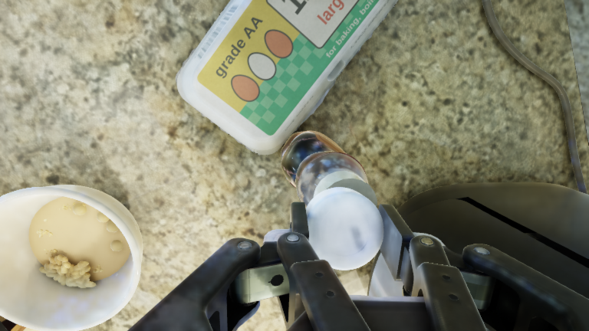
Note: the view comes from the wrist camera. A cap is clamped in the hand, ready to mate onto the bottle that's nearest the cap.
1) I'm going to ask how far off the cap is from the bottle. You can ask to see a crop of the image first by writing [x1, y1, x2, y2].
[290, 140, 430, 280]
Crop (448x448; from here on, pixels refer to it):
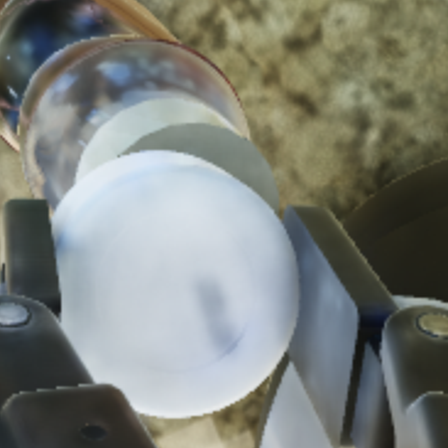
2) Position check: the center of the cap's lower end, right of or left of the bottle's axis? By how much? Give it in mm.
8 mm left
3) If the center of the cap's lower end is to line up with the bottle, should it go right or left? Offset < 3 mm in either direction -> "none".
right
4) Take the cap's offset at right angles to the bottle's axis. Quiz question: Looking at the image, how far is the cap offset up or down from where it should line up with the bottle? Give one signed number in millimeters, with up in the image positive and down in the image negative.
-5 mm
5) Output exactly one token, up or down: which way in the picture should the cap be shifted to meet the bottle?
up
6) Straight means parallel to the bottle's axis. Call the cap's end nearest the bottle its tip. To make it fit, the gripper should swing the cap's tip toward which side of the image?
Left
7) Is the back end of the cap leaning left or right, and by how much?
Left, 7°
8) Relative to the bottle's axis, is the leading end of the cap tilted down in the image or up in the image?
down
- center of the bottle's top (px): (185, 215)
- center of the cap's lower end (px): (157, 269)
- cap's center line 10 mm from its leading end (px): (166, 280)
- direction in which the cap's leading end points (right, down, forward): [0.00, 0.01, 1.00]
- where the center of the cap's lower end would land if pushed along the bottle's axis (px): (142, 244)
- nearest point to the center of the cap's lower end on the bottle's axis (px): (203, 239)
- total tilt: 17 degrees
